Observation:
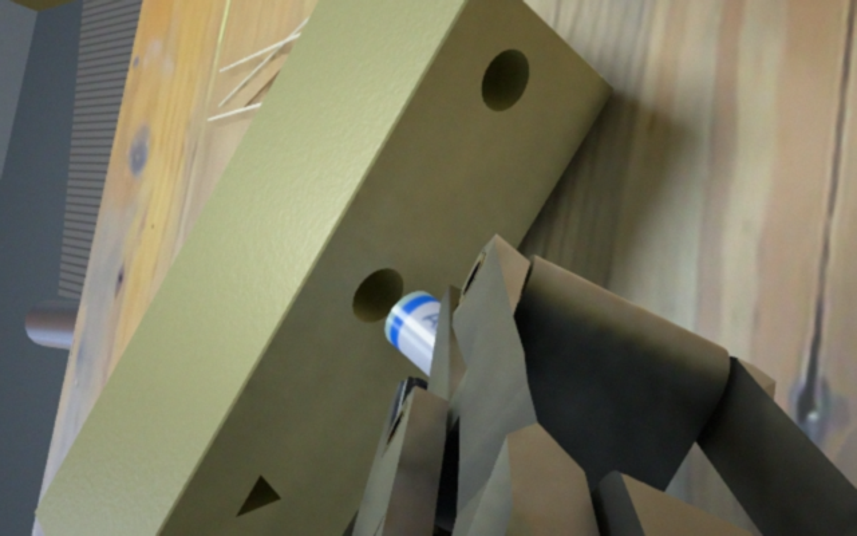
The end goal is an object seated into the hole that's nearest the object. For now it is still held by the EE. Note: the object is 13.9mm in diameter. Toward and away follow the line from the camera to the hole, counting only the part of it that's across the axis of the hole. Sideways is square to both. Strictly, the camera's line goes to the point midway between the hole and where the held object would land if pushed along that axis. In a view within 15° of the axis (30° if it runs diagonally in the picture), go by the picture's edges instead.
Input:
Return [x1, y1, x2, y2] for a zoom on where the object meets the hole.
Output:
[300, 200, 450, 350]
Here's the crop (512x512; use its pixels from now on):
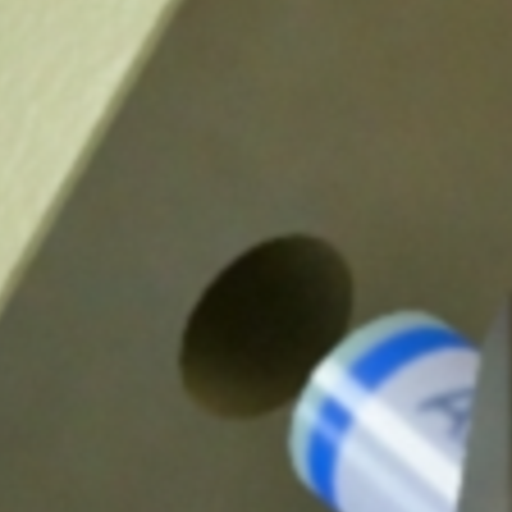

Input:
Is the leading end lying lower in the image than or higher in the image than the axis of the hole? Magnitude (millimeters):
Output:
0.7 mm higher

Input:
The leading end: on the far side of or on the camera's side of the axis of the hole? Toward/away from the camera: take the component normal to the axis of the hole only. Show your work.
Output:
Leading end at (372, 401), hole at (268, 328)
Gap along the axis ≈ 14.3 mm
Pushed straight in, it lands at (250, 300)
Its miss has a component of 31.0 px towards the camera
Scale that way ≈ 9.74 px/mm
Offset = 31.0 / 9.74 = 3.2 mm
=> camera's side
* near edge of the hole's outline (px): (211, 281)
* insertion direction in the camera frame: [-0.60, -0.45, 0.66]
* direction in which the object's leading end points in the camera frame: [-0.61, -0.46, 0.65]
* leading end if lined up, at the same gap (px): (388, 428)
